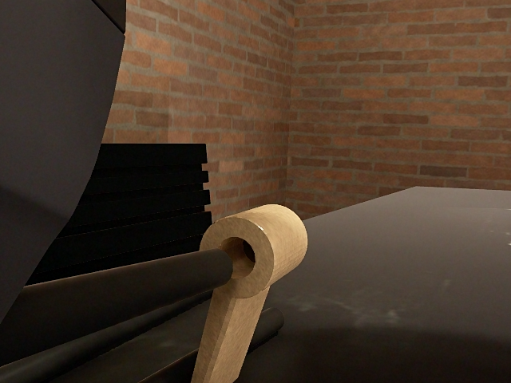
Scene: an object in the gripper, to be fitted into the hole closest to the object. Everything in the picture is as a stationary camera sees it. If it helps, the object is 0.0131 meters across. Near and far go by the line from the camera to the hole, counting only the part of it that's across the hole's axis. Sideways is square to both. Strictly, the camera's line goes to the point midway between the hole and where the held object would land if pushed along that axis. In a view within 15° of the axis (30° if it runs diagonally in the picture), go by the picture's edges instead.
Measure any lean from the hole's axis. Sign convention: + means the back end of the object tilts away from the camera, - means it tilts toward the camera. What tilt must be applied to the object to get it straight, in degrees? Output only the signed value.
+3
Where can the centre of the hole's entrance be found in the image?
(235, 257)
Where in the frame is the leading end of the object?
(217, 266)
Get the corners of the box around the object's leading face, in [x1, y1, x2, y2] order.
[200, 248, 234, 285]
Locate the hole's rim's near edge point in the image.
(253, 249)
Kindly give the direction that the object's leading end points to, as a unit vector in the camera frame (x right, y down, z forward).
[0.36, 0.01, 0.93]
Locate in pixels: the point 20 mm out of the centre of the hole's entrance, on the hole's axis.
(211, 269)
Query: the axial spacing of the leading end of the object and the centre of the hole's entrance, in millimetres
14.6 mm
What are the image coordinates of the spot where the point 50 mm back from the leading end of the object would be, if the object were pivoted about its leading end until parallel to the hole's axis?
(133, 308)
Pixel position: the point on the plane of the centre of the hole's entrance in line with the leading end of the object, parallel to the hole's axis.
(234, 258)
